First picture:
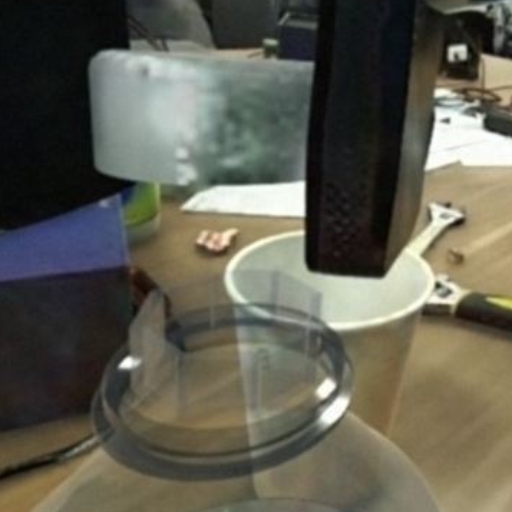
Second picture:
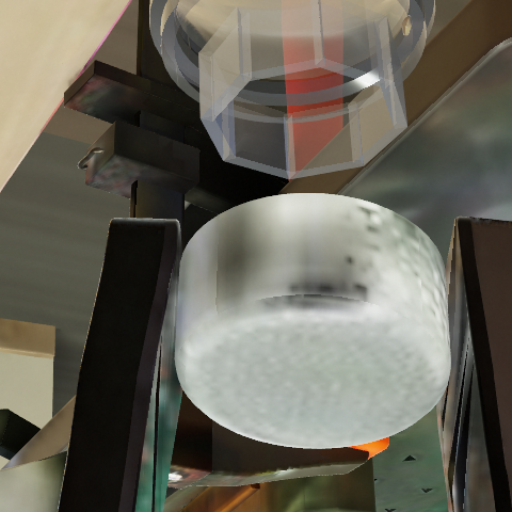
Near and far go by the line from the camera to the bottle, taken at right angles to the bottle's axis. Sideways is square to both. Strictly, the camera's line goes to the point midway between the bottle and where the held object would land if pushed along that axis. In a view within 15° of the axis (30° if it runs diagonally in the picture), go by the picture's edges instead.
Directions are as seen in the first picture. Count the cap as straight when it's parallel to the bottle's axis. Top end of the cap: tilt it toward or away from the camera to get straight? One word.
toward
